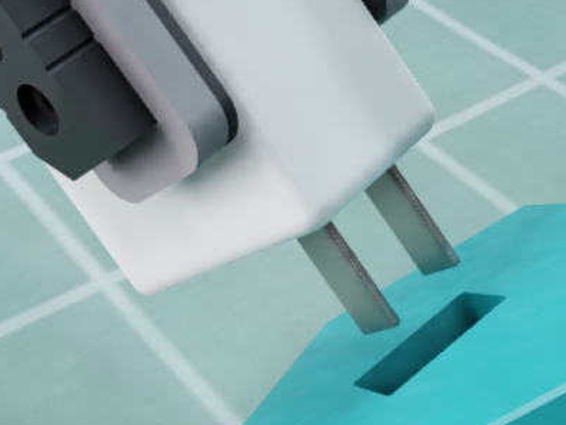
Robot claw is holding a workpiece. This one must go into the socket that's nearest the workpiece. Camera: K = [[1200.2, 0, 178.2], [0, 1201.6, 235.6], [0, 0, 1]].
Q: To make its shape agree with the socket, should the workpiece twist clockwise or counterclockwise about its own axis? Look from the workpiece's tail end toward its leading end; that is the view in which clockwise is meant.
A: Clockwise

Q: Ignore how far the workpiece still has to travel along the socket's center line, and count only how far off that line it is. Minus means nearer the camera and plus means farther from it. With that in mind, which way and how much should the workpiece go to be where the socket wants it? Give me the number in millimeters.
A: -1 mm

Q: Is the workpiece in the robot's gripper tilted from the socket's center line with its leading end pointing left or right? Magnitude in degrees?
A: 0°

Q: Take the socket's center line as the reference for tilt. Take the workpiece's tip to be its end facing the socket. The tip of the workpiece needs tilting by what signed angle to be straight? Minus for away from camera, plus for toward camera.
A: -3°

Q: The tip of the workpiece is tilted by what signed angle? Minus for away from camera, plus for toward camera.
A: +3°

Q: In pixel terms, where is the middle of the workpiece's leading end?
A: [413, 298]

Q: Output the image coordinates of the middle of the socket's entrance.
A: [427, 341]

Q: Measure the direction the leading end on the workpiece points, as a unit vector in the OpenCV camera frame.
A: [0.58, 0.81, 0.11]

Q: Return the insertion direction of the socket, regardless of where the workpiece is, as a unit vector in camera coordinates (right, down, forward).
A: [0.58, 0.80, 0.15]

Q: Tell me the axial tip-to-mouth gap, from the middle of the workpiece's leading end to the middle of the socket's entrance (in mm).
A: 5

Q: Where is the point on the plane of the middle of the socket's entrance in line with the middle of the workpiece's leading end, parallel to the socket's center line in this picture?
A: [436, 332]

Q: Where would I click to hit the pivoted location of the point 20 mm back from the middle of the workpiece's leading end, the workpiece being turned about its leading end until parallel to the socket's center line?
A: [321, 165]
